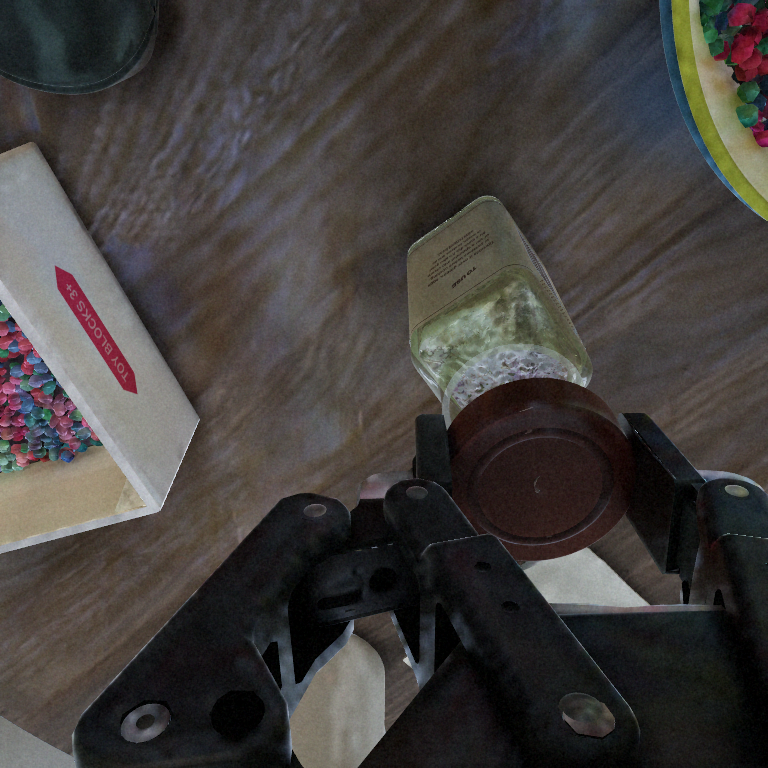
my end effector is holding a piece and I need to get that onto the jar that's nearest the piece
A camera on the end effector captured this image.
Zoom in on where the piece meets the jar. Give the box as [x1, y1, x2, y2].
[340, 290, 640, 590]
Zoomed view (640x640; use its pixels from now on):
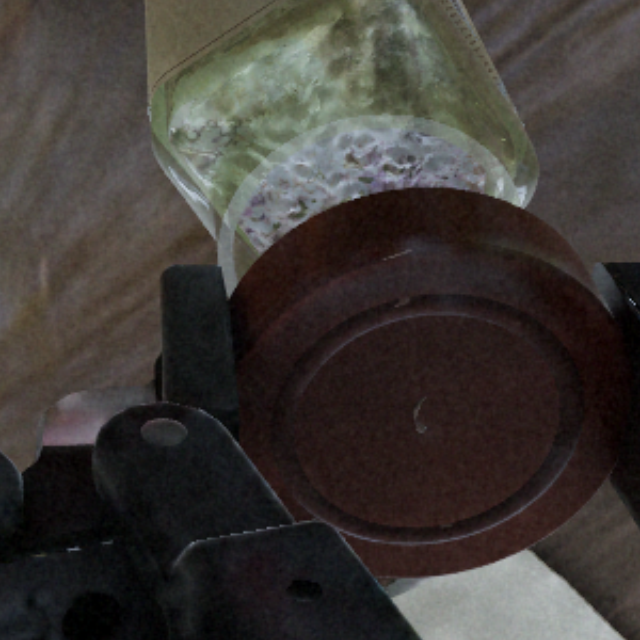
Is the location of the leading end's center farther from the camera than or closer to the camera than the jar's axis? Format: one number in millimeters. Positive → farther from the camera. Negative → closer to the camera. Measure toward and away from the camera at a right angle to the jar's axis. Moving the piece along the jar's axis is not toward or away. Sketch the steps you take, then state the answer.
Leading end at [405, 358], jar at [370, 247]
Gap along the axis ≈ 20.2 mm
Pushed straight on, it lands at [378, 258]
Its miss has a component of 12.4 px farther from the camera
Scale that way ≈ 6.44 px/mm
Offset = 12.4 / 6.44 = 1.9 mm
=> 1.9
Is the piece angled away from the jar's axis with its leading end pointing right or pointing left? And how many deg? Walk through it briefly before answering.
Leading end at [405, 358]
10 mm back along its center line: [421, 412]
If it were straight, that would be at [421, 415]
The difference has a component of 1.3 px right
At about 9.34 px/mm, that's 1.3 / 9.34 = 0.1 mm
Its tail end leans asin(0.1 / 10) = 1° that way, so its leading end points left
=> 1 degree left
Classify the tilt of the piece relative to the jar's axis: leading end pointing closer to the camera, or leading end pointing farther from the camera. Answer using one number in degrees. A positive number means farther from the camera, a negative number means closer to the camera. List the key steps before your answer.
If it were straight, the piece would be seen about 40° from end-on
It's seen about 37° from end-on
Its tail end leans 40 - 37 = 3° closer to the camera, so its leading end points farther from the camera
=> 3
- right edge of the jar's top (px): [523, 208]
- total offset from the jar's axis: 2.0 mm
